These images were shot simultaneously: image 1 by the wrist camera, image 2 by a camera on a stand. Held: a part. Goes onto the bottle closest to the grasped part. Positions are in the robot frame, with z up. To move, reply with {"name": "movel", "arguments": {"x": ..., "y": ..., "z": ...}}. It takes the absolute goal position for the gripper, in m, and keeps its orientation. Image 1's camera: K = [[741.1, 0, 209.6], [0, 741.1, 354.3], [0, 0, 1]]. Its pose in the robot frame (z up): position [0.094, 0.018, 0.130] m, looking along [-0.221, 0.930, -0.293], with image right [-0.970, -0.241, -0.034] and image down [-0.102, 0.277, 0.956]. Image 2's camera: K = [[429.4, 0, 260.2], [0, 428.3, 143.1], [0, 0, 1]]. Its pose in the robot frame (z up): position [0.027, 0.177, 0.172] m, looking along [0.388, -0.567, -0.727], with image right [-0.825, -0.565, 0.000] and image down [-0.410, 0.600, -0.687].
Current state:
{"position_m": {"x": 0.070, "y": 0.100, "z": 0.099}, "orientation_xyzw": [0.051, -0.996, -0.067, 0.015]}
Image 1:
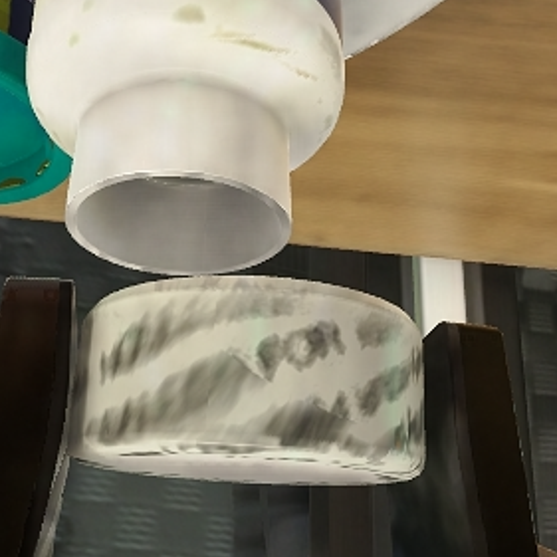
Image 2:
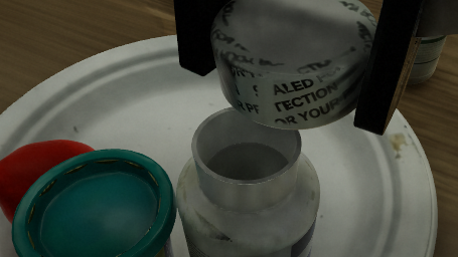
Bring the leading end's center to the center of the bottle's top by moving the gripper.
{"name": "movel", "arguments": {"x": 0.077, "y": 0.112, "z": 0.082}}
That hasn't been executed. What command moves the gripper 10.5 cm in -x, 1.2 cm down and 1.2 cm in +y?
{"name": "movel", "arguments": {"x": -0.035, "y": 0.112, "z": 0.087}}
